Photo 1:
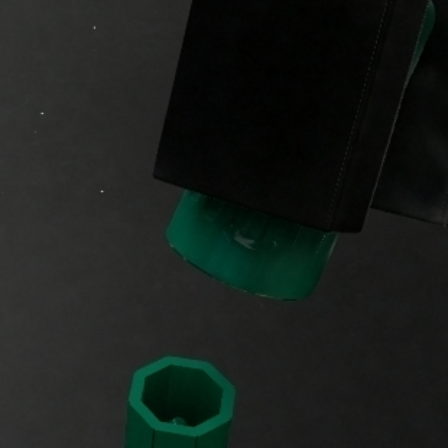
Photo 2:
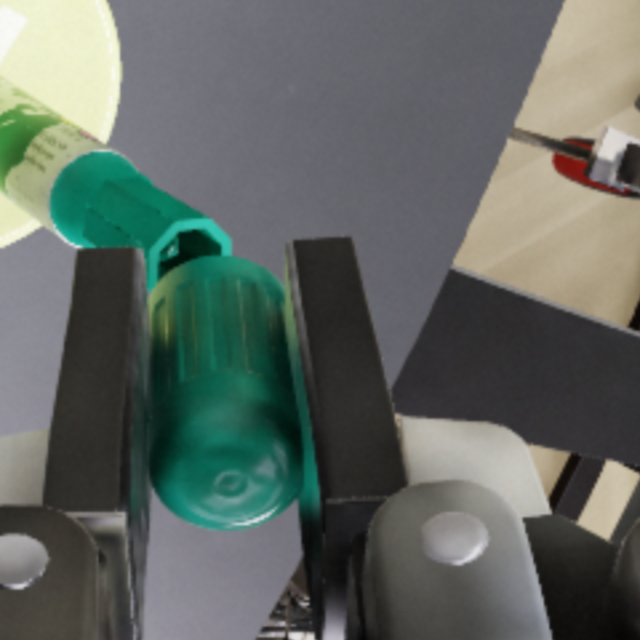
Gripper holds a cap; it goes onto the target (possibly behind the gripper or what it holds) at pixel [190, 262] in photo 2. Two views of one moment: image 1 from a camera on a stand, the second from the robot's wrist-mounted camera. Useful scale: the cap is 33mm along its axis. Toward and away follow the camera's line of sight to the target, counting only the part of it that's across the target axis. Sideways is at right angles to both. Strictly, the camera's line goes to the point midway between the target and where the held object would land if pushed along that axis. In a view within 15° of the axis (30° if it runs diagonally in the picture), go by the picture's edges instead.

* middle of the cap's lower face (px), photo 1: (237, 262)
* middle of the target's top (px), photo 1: (182, 395)
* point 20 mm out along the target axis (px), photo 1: (197, 274)
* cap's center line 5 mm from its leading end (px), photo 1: (256, 222)
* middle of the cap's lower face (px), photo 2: (218, 320)
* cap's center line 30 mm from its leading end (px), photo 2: (230, 462)
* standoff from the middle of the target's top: 18.5 mm
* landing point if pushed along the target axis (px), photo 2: (148, 269)
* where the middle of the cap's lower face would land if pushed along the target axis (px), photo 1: (220, 373)
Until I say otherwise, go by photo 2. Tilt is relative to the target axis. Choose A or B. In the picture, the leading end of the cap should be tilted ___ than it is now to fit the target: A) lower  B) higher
A
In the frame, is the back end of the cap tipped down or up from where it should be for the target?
down
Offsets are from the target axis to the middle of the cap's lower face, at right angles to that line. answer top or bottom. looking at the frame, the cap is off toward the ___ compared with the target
bottom
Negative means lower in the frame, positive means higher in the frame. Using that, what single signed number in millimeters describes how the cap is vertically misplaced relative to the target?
-3.9 mm
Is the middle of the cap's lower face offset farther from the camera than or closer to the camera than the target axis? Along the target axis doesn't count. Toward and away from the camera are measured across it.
closer
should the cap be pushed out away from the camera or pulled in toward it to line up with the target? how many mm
pushed out away from the camera, 4.6 mm
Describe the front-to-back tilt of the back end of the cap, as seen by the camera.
Leaning toward the camera
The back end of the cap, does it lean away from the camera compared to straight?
No
